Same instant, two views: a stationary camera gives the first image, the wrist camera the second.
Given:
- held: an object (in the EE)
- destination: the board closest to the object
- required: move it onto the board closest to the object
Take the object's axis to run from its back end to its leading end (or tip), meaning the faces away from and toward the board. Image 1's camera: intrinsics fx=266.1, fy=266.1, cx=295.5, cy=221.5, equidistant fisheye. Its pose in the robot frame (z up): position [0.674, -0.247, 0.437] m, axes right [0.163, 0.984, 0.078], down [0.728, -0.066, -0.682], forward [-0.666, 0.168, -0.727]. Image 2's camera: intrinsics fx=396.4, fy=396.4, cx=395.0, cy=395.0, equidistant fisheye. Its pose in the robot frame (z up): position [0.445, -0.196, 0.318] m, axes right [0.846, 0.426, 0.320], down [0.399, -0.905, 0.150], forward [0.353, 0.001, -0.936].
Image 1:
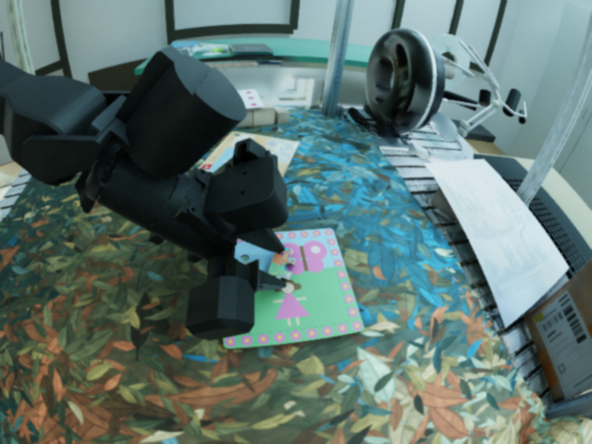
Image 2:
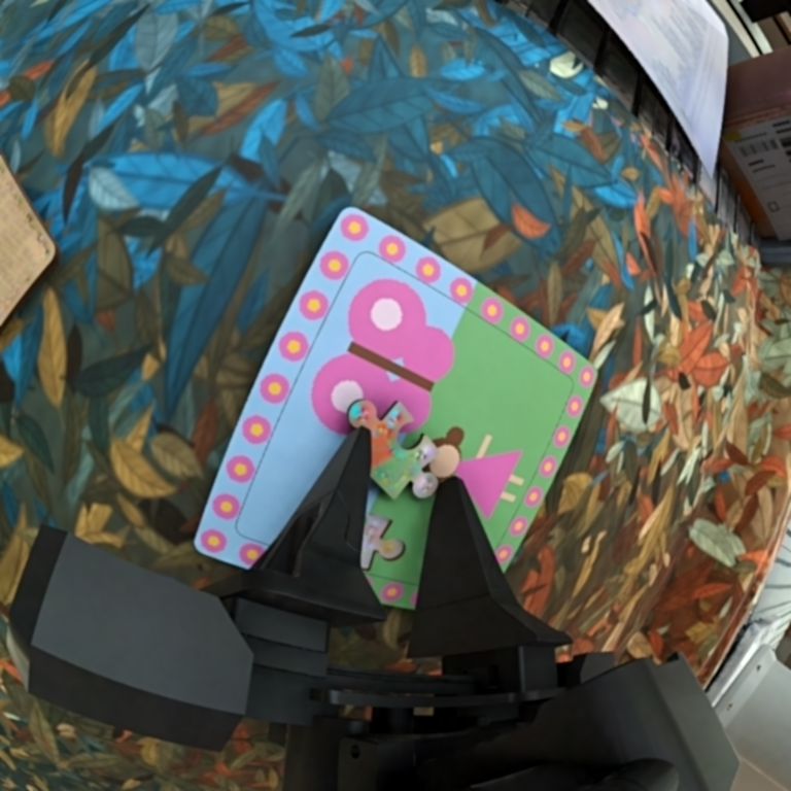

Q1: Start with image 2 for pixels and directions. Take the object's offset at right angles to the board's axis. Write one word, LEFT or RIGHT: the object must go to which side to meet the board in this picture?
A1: RIGHT
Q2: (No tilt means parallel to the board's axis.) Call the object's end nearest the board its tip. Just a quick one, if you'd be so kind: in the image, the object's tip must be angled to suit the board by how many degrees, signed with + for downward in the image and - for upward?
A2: +4°
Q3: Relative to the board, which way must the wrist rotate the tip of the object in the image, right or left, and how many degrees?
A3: Right, 5 degrees
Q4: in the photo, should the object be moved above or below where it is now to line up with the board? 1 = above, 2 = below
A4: 2
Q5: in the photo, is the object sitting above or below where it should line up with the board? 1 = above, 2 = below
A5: 1
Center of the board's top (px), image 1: (286, 280)
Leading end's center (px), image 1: (281, 267)
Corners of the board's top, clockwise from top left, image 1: (221, 235), (332, 227), (365, 330), (223, 349)
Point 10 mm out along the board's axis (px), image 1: (286, 276)
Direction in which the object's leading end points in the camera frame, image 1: [-0.07, 0.60, 0.80]
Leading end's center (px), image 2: (394, 450)
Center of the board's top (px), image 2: (426, 453)
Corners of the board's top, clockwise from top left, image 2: (346, 201), (600, 369), (476, 618), (191, 549)
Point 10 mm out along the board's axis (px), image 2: (436, 461)
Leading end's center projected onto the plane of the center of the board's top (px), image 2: (390, 447)
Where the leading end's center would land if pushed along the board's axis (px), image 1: (281, 269)
